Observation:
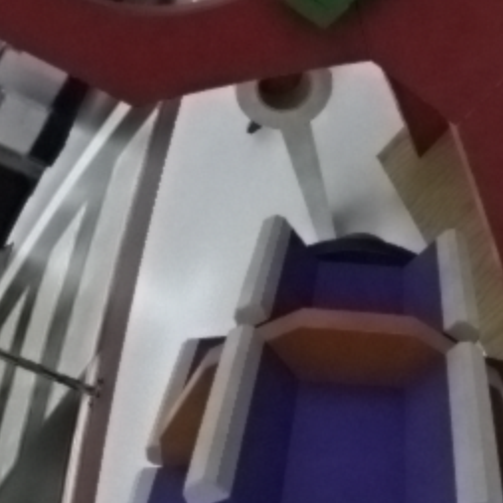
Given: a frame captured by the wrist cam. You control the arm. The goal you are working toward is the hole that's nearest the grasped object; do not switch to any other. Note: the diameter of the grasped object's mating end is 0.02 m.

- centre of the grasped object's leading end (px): x=360, y=262
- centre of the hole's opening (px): x=284, y=86
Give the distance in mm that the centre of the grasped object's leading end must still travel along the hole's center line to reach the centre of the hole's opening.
Unclear at this size: about 153 to 191 mm. A closer look would help.
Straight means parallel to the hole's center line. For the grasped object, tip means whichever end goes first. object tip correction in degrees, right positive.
-11
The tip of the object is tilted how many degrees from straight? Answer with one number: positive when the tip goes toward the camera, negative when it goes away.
-7°
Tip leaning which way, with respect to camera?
Away from the camera.
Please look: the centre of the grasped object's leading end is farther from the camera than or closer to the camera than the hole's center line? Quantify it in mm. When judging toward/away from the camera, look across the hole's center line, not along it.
closer, 0.7 mm
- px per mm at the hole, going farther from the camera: 2.2
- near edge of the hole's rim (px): x=274, y=65
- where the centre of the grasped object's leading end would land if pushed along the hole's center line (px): x=283, y=85
